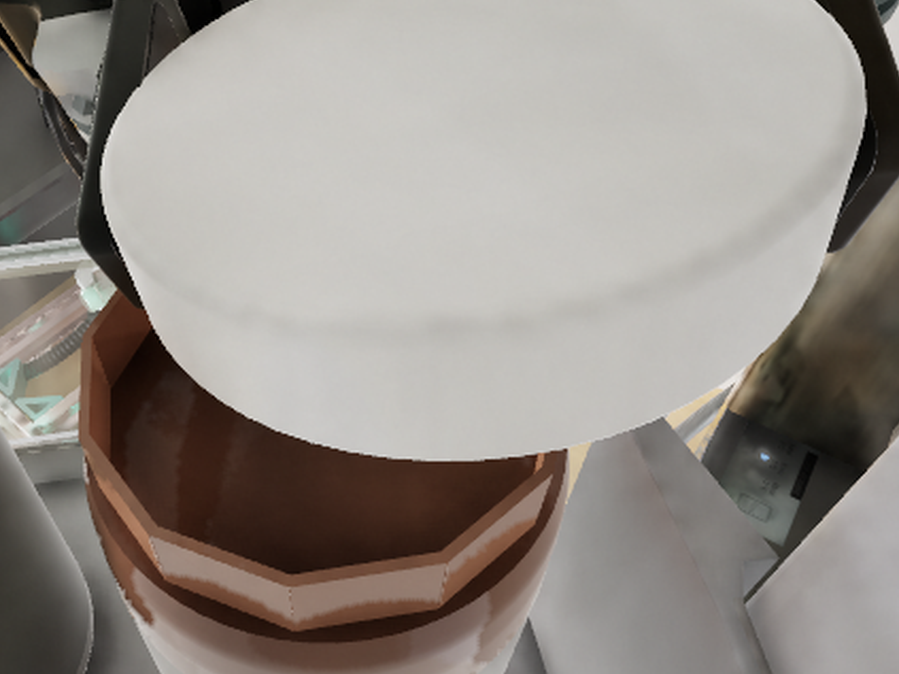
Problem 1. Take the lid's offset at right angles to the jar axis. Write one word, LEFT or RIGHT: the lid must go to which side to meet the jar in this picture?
LEFT
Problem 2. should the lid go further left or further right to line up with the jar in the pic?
further left
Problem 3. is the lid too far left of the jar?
no
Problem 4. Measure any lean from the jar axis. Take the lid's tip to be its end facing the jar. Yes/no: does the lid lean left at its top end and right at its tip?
yes
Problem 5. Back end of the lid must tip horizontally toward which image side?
Right
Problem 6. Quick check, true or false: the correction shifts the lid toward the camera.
True
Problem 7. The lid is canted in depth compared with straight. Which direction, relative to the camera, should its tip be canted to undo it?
Away from the camera
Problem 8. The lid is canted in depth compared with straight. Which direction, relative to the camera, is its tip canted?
Toward the camera
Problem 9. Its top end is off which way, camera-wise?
Away from the camera.
